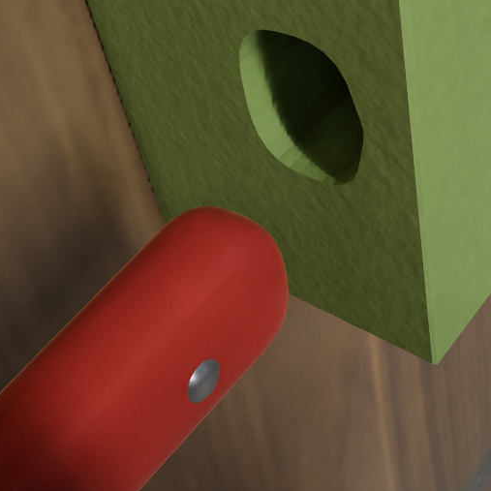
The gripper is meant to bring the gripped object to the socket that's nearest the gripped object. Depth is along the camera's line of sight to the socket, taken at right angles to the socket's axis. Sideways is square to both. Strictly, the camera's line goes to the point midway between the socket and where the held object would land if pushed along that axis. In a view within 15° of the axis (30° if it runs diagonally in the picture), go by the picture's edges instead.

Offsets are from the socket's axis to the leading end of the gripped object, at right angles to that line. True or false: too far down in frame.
True
